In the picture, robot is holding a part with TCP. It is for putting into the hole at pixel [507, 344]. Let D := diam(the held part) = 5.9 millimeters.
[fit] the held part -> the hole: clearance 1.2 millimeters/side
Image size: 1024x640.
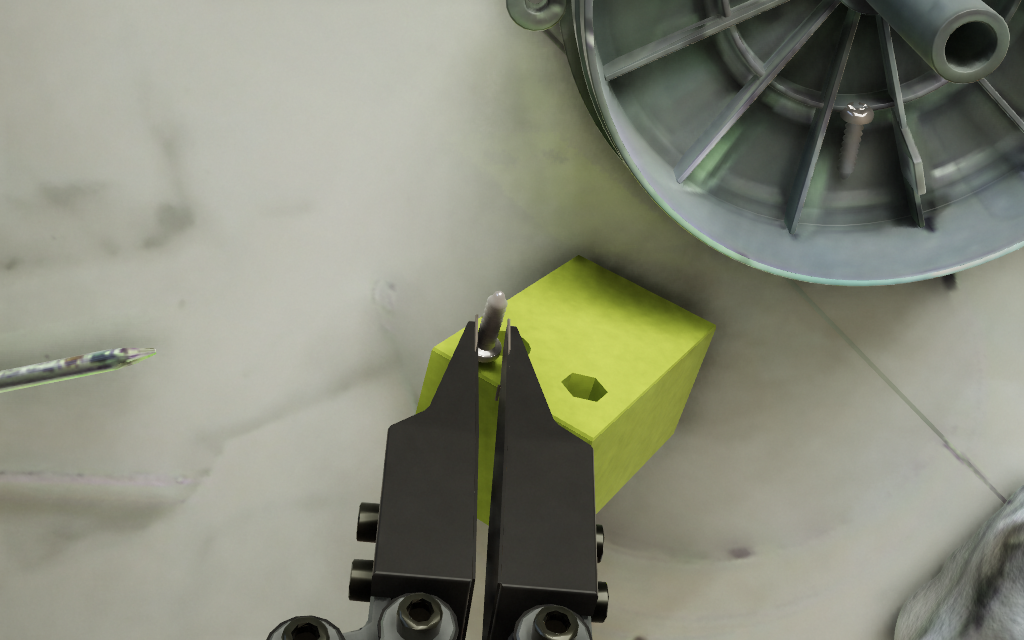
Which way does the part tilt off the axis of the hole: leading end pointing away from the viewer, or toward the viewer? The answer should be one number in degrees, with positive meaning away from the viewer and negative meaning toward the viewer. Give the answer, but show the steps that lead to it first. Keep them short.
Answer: If it were straight, the part would be seen about 57° from end-on
It's seen about 43° from end-on
Its back end leans 57 - 43 = 14° toward the viewer, so its leading end points away from the viewer
Answer: 14
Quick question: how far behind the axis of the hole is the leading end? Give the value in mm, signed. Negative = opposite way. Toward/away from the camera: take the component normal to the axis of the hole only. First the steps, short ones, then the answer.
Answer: Leading end at (482, 352), hole at (507, 344)
Gap along the axis ≈ 1.8 mm
Pushed straight in, it lands at (479, 361)
Its miss has a component of 24.1 px toward the viewer
Scale that way ≈ 3.08 px/mm
Offset = 24.1 / 3.08 = 7.8 mm
Answer: -7.8
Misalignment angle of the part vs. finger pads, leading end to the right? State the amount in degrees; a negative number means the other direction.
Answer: -5
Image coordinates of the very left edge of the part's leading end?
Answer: (465, 347)
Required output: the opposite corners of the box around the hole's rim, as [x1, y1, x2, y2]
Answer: [484, 330, 530, 358]
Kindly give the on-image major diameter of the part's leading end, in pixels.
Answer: 35 px
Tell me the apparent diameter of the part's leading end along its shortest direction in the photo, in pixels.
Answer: 25 px
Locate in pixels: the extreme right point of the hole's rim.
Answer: (530, 351)
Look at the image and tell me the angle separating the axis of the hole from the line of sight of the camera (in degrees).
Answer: 58 degrees
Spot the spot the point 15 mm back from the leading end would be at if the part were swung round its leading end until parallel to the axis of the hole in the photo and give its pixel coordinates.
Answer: (503, 278)
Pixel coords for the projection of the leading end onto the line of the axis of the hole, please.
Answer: (510, 336)
